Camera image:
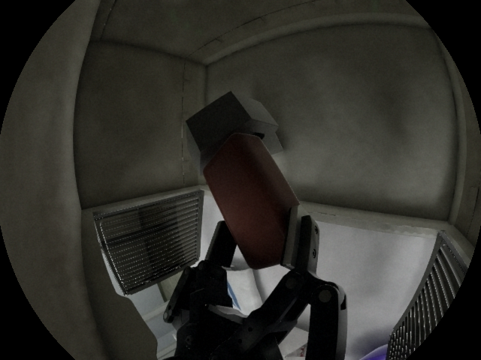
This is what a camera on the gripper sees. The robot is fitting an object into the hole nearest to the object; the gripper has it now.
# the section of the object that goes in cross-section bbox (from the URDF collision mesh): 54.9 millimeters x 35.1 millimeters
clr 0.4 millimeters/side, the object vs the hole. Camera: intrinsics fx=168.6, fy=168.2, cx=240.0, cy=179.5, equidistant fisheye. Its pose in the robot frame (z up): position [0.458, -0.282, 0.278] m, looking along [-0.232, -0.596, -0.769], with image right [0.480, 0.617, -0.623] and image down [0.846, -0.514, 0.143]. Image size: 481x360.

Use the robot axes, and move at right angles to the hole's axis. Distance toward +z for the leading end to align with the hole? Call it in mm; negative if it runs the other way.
-21.0
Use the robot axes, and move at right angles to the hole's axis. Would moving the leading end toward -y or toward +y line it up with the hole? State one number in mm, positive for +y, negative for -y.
-3.7
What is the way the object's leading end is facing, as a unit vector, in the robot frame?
[-1.00, -0.01, -0.05]
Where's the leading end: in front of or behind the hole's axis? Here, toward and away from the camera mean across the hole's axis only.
in front
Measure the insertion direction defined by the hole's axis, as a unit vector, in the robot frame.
[-1.00, 0.00, 0.00]
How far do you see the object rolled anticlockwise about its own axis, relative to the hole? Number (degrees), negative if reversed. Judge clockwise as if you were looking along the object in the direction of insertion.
1
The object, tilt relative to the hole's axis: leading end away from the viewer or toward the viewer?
away
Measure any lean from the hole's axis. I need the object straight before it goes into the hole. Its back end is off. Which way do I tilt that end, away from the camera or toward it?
Away from the camera.
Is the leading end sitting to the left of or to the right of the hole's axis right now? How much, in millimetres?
left, 8.9 mm
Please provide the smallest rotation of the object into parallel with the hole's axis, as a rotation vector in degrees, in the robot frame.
[0, 3, -1]
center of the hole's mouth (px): (238, 151)
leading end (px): (227, 151)
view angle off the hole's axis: 68°
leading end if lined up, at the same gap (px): (240, 153)
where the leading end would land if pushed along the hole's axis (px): (226, 148)
